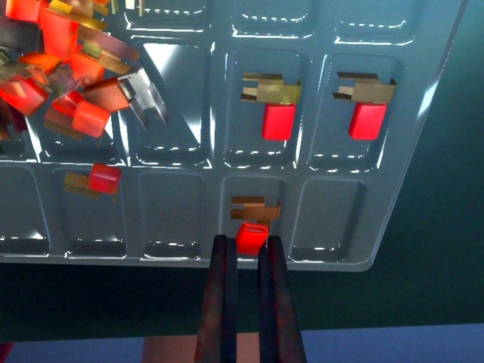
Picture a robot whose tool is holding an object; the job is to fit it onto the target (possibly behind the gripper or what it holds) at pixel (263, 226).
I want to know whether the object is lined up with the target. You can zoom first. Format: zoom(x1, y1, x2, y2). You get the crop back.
zoom(200, 150, 300, 250)
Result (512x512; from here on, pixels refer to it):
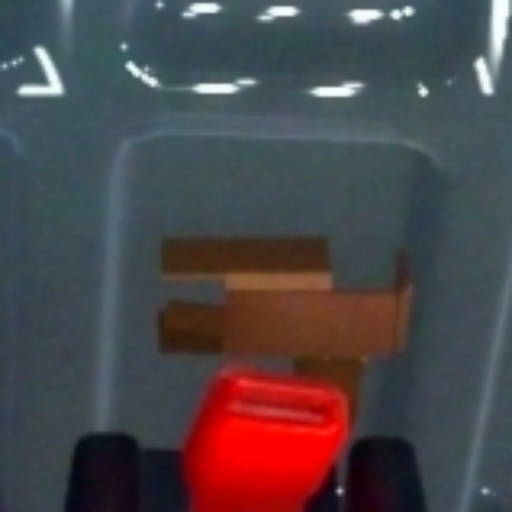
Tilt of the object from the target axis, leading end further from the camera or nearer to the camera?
nearer
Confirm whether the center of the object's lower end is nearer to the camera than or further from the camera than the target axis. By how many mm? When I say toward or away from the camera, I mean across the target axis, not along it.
7.5 mm nearer
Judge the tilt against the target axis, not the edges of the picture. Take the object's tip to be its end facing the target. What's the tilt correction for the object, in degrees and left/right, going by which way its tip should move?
3° left
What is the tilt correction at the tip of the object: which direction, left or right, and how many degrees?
Left, 3°
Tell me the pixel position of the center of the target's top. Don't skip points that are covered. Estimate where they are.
(325, 393)
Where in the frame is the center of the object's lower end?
(256, 425)
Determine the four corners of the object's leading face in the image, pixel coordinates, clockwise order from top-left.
(213, 359), (347, 380), (295, 486), (169, 467)
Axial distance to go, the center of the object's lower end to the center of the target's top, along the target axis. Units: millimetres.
10.2 mm
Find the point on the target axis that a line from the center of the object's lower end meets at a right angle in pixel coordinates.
(338, 506)
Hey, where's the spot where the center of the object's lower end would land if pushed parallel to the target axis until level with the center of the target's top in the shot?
(247, 312)
